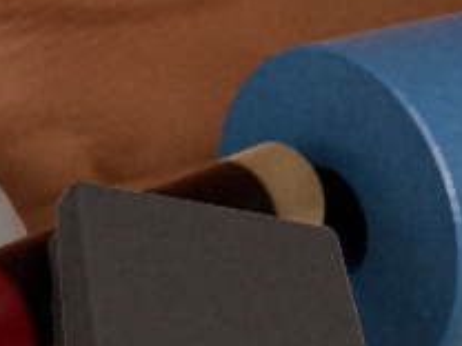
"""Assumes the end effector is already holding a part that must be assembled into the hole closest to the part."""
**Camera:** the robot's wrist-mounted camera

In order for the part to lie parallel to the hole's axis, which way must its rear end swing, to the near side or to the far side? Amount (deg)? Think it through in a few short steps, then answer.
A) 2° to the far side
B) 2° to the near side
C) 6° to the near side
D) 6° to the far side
If it were straight, the part would be seen about 51° from end-on
It's seen about 45° from end-on
Its rear end leans 51 - 45 = 6° to the near side, so its leading end points to the far side
=> D
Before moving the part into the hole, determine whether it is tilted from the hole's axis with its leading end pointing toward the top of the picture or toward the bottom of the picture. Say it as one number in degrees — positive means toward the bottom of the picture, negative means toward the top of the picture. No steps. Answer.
-5
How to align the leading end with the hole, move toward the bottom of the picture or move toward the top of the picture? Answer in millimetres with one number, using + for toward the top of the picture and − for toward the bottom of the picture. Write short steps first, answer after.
Leading end at [294, 189], hole at [326, 223]
Gap along the axis ≈ 3.0 mm
Pushed straight in, it lands at [318, 182]
Its miss has a component of 40.8 px toward the top of the picture
Scale that way ≈ 10.34 px/mm
Offset = 40.8 / 10.34 = 3.9 mm
=> -3.9
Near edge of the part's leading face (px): [330, 177]
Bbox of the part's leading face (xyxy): [256, 140, 334, 237]
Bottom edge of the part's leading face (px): [312, 237]
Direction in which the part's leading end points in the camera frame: [0.67, -0.29, 0.68]
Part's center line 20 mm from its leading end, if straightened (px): [122, 239]
